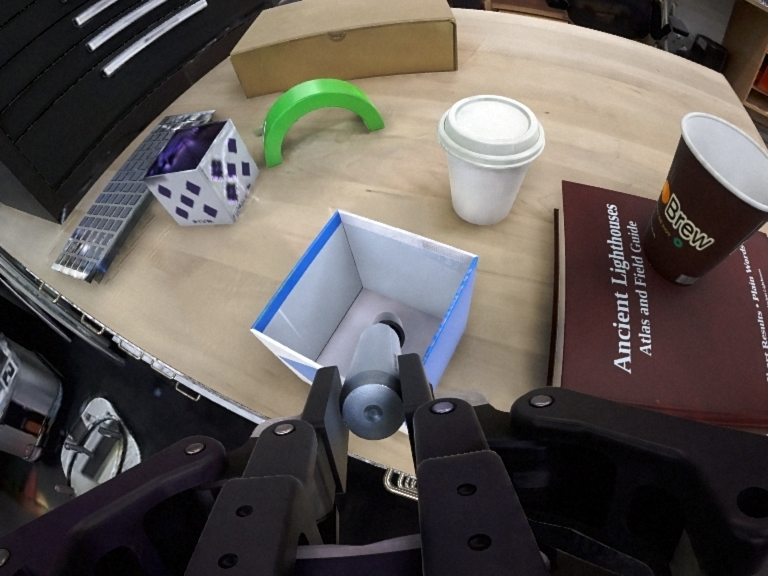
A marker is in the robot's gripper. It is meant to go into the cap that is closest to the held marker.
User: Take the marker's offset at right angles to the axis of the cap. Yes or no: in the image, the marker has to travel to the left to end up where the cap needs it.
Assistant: No
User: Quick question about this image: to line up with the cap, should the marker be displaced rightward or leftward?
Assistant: It should be displaced rightward.
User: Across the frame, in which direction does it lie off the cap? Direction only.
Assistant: left
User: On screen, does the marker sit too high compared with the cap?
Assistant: Yes
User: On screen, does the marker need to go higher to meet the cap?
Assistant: No
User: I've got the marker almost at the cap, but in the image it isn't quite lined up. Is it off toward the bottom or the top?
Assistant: top
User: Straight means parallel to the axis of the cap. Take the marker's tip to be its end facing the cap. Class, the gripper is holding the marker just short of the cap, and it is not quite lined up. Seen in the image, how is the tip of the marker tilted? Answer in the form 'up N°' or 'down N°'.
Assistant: down 3°
